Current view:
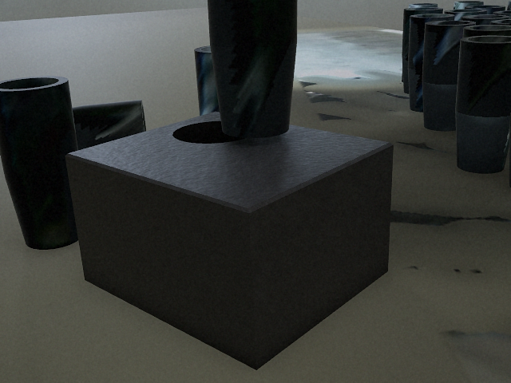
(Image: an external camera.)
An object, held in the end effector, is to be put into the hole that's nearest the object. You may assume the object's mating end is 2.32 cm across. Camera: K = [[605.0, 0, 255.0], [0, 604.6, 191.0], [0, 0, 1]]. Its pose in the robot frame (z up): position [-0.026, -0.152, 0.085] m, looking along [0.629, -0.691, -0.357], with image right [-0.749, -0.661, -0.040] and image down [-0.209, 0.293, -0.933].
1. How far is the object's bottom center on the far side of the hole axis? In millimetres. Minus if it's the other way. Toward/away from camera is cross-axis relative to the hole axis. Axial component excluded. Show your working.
Bottom at x=255, y=129, hole at x=215, y=131
Gap along the axis ≈ 2.0 mm
Pushed straight in, it lands at x=255, y=136
Its miss has a component of 6.8 px toward the camera
Scale that way ≈ 0.93 px/mm
Offset = 6.8 / 0.93 = 7.3 mm
=> -7.3

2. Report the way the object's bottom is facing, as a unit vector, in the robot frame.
[0.00, 0.02, -1.00]

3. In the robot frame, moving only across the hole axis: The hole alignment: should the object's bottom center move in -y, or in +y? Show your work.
Move right ≈ -11.7 mm, along [-0.72, -0.70, 0.00]
Move away from the camera ≈ 7.4 mm, along [0.70, -0.72, 0.00]
y: -11.7 × -0.7 + 7.4 × -0.72 = 2.9 mm
=> +y

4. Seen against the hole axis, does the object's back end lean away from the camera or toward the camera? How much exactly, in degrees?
Away, 1°

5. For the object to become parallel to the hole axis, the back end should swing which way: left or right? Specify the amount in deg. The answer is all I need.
Left, 1°

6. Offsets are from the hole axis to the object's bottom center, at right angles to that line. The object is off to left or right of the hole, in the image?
Right

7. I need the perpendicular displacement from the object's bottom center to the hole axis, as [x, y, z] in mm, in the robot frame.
[13.5, 2.8, 0.0]
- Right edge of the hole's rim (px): x=257, y=129
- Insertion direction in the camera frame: [0.04, 0.93, 0.36]
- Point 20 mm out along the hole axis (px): x=210, y=62
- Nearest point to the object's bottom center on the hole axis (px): x=214, y=124
